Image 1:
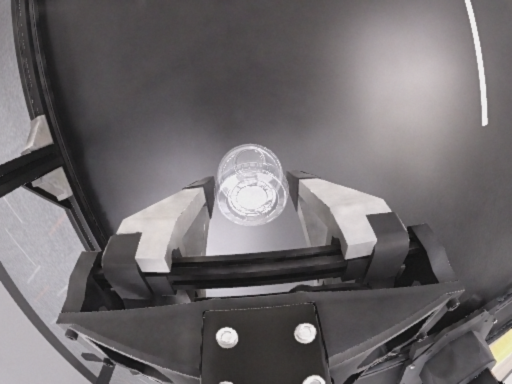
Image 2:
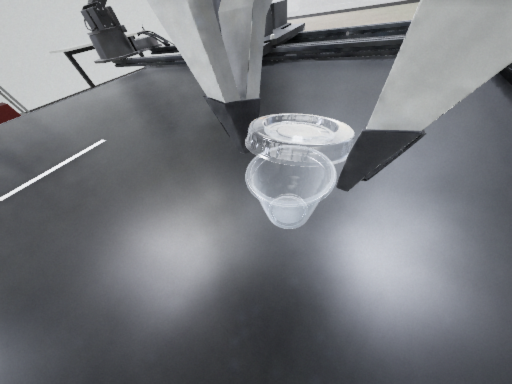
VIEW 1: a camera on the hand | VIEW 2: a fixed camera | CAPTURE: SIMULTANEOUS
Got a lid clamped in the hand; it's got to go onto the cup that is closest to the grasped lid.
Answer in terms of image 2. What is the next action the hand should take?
Swing the lid's rear end 6 degrees left and 12 degrees closer to the camera, pivoting on its leading end. Shift the lid 3.1 mm left and 6.4 mm closer to the camera. Then guide it straight on.
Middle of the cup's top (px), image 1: (250, 176)
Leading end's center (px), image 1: (251, 193)
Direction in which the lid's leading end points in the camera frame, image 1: [-0.06, -0.58, 0.81]
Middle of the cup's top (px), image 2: (288, 169)
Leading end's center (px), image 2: (296, 141)
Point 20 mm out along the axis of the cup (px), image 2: (289, 132)
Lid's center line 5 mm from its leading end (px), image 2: (298, 130)
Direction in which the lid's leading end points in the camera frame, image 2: [-0.01, 0.79, 0.62]
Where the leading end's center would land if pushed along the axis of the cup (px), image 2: (295, 161)
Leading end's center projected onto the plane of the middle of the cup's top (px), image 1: (251, 186)
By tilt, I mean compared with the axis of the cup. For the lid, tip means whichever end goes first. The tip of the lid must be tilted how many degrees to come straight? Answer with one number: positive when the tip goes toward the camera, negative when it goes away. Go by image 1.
-14°
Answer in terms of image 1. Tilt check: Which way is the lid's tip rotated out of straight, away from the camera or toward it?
The tip is rotated 14° toward the camera.
